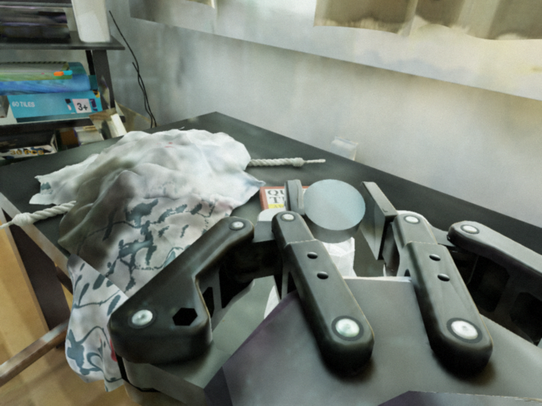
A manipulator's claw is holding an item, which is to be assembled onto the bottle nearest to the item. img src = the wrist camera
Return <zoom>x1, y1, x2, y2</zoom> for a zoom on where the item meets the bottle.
<zoom>270, 180, 370, 280</zoom>
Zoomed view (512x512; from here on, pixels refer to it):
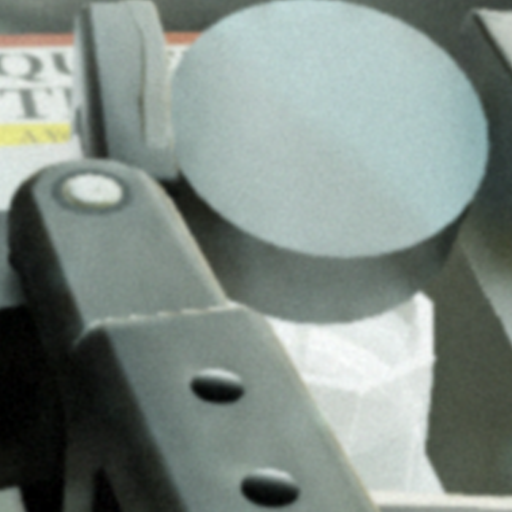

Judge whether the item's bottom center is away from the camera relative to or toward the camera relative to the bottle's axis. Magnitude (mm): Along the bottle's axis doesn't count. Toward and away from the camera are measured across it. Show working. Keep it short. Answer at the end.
Bottom at (305, 192), bottle at (316, 309)
Gap along the axis ≈ 11.9 mm
Pushed straight on, it lands at (285, 288)
Its miss has a component of 14.1 px away from the camera
Scale that way ≈ 5.94 px/mm
Offset = 14.1 / 5.94 = 2.4 mm
Answer: Away, 2.4 mm

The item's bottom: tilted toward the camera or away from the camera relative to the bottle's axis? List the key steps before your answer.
If it were straight, the item would be seen about 57° from end-on
It's seen about 35° from end-on
Its back end leans 57 - 35 = 22° toward the camera, so its bottom points away from the camera
Answer: Away

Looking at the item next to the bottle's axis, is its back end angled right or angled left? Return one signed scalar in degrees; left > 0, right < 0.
-3
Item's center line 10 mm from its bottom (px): (322, 133)
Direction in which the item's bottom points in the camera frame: [-0.01, 0.59, 0.81]
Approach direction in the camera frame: [-0.08, 0.84, 0.53]
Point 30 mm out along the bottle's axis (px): (374, 51)
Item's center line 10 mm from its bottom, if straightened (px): (323, 106)
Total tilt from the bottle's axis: 22°
